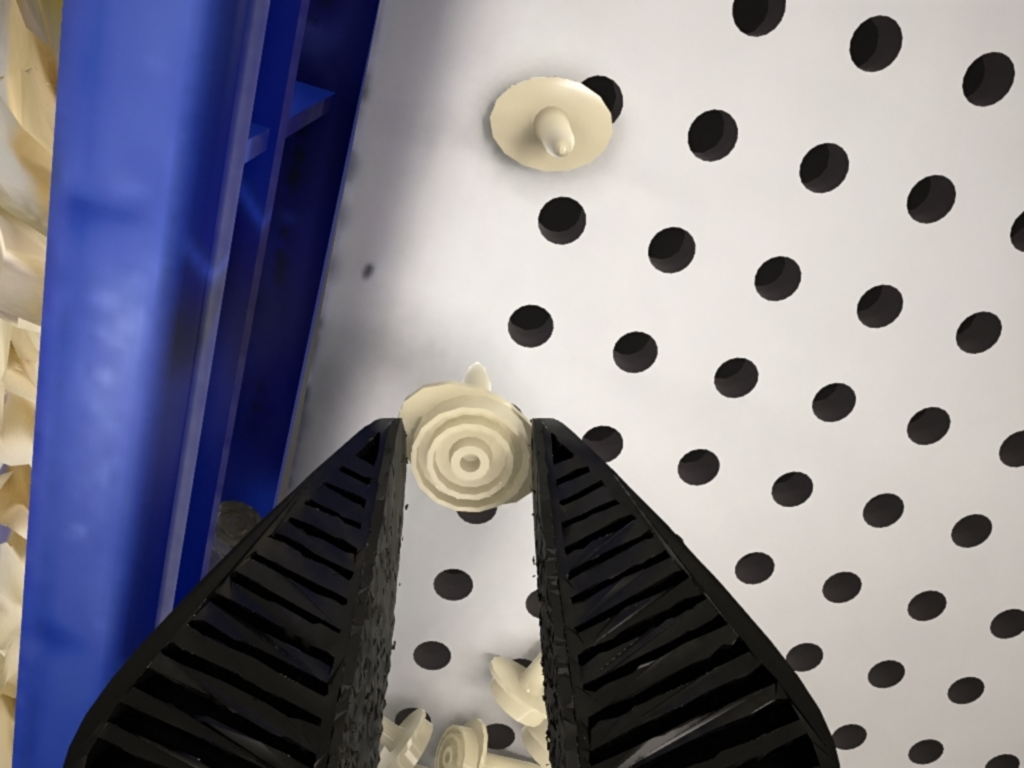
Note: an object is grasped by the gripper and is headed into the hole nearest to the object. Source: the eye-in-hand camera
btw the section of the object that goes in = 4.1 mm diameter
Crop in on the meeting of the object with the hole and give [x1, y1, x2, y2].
[360, 190, 660, 490]
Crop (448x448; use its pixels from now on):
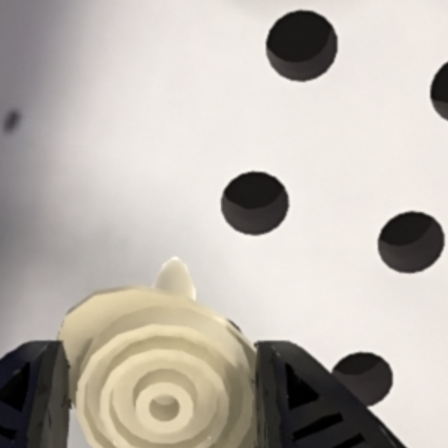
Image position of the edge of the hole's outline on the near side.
x=254, y=170
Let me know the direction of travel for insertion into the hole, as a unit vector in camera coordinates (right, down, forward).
[-0.02, -0.42, 0.91]
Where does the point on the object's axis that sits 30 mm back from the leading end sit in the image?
x=167, y=366
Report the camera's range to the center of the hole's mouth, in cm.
18.3 cm
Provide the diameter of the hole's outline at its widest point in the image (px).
69 px
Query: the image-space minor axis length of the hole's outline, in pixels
64 px
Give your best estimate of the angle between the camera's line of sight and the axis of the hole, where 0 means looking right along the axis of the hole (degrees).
21 degrees
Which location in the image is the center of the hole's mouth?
x=255, y=203
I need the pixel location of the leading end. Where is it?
x=175, y=256
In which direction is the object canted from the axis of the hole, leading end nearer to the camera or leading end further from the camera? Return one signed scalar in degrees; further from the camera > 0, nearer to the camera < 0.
+1
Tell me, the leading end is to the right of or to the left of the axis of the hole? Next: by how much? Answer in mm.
left, 10.9 mm
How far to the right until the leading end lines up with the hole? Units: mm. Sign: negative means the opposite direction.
+10.9
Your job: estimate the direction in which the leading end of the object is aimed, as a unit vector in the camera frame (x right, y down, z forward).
[-0.01, -0.40, 0.92]
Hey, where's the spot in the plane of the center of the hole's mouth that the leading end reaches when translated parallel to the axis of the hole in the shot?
x=180, y=170
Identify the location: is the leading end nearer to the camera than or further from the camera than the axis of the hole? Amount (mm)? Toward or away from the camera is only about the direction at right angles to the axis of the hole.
nearer, 5.5 mm
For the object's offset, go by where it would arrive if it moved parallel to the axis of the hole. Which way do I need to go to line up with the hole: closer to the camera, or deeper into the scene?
Deeper into the scene.
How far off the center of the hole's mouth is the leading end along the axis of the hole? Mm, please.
32.0 mm
